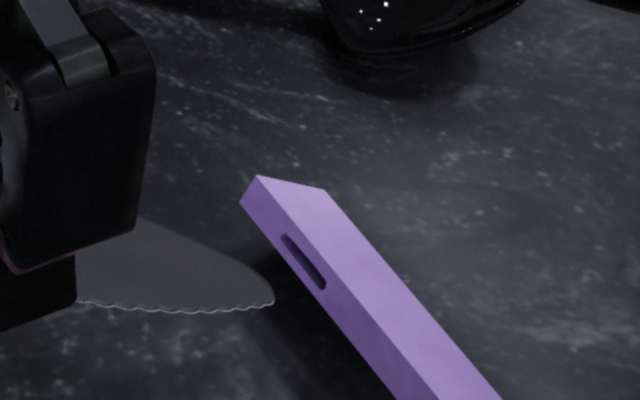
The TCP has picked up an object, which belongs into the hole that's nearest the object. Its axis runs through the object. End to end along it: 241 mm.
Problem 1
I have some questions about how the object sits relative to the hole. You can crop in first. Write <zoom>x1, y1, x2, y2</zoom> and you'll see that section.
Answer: <zoom>50, 60, 390, 400</zoom>
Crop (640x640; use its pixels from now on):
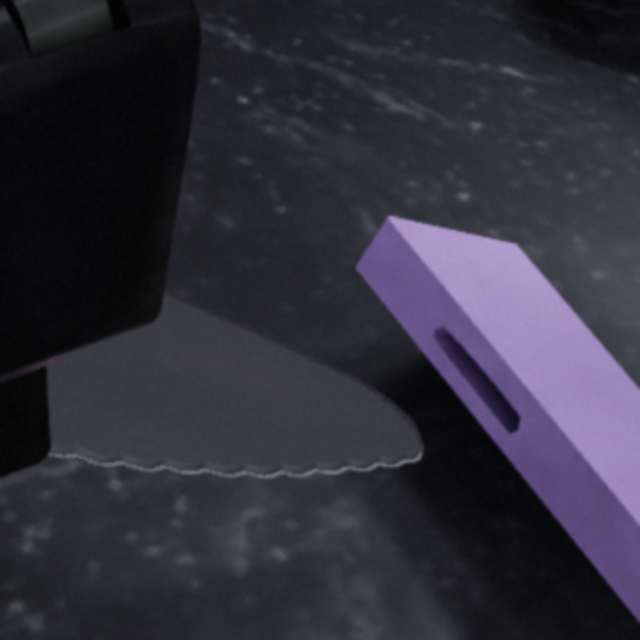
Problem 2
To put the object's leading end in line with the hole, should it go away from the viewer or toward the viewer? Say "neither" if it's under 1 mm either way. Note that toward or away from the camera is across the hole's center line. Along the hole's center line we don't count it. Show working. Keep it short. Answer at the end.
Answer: Leading end at [414, 423], hole at [476, 377]
Gap along the axis ≈ 8.7 mm
Pushed straight in, it lands at [453, 430]
Its miss has a component of 13.8 px away from the viewer
Scale that way ≈ 4.81 px/mm
Offset = 13.8 / 4.81 = 2.9 mm
=> toward
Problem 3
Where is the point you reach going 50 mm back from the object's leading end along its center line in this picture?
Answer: [163, 383]
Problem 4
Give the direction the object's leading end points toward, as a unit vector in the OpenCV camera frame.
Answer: [0.68, 0.14, 0.72]
